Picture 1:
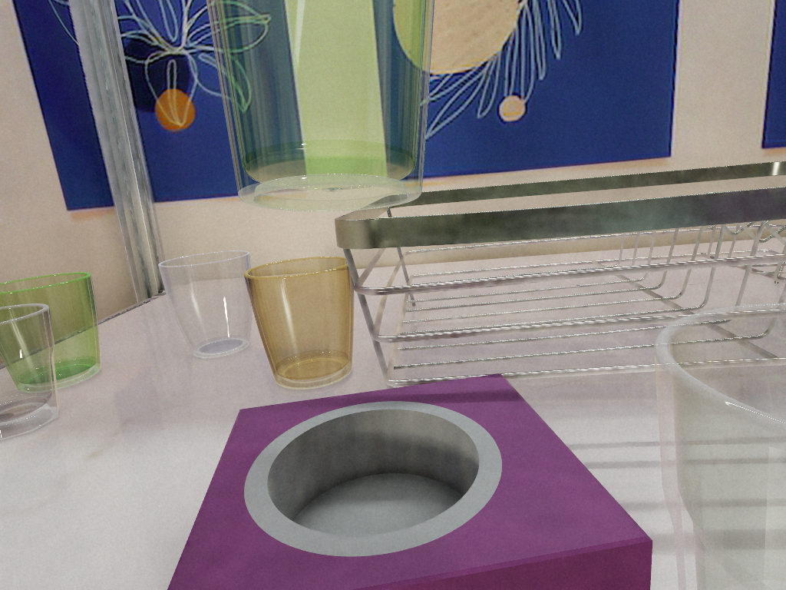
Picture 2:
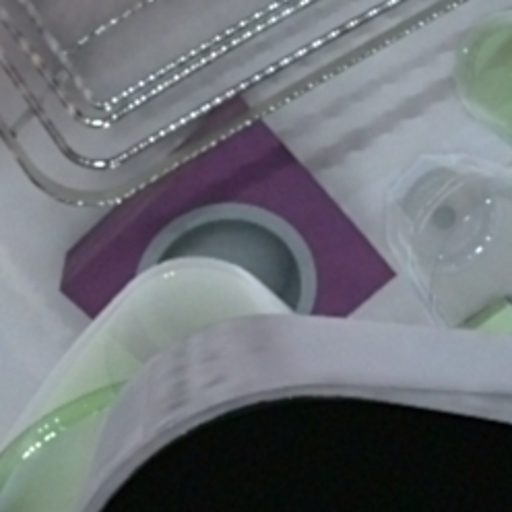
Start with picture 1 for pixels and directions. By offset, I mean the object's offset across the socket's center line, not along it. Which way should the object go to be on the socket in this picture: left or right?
right
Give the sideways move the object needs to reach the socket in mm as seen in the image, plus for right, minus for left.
+4 mm
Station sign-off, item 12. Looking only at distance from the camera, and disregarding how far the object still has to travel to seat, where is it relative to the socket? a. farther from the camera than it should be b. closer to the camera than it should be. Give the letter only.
a
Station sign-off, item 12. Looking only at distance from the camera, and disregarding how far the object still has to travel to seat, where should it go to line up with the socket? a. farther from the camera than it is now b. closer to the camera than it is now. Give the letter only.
b
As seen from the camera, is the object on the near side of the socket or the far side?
far
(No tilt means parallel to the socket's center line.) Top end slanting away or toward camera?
away
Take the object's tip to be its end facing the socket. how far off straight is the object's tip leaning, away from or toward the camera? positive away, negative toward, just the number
-11°
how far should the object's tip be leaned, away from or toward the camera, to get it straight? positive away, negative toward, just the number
+11°
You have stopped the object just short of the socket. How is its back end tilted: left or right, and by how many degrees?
Right, 4°
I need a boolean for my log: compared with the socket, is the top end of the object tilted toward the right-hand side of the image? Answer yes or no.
yes
